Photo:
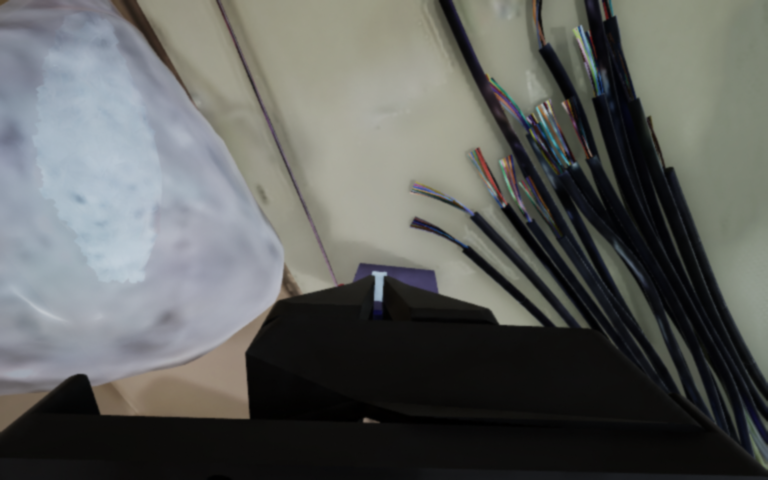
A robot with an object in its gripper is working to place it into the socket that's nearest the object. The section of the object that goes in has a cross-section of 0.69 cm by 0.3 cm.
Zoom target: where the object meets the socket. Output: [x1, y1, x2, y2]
[330, 250, 430, 350]
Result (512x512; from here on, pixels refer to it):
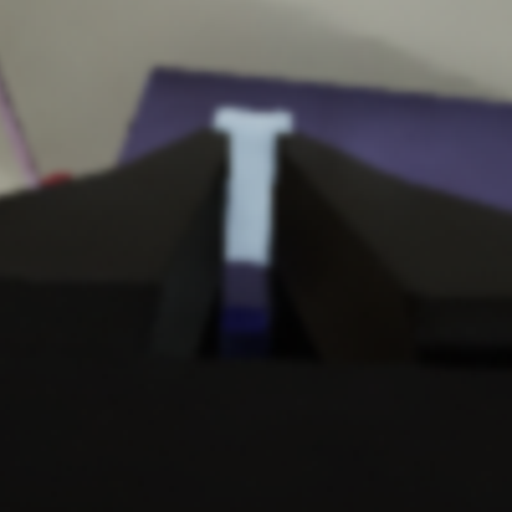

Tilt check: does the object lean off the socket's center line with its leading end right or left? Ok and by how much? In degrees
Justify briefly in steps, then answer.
Leading end at (246,258)
10 mm back along its center line: (254,157)
If it were straight, that would be at (254,158)
The difference has a component of 0.0 px right
At about 11.45 px/mm, that's 0.0 / 11.45 = 0.0 mm
Its tail end leans asin(0.0 / 10) = 0° that way
Answer: 0 deg

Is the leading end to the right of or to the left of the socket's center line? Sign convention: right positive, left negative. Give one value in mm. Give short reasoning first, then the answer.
Leading end at (246,258), socket at (221,316)
Gap along the axis ≈ 5.1 mm
Pushed straight in, it lands at (242,308)
Its miss has a component of 20.1 px right
Scale that way ≈ 11.13 px/mm
Offset = 20.1 / 11.13 = 1.8 mm
Answer: +1.8

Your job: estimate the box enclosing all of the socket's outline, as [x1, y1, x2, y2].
[173, 299, 267, 334]

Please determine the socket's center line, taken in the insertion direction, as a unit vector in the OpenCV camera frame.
[-0.08, 0.94, 0.32]

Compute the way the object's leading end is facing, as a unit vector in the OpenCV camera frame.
[-0.08, 0.95, 0.32]

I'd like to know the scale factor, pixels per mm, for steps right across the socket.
11.2
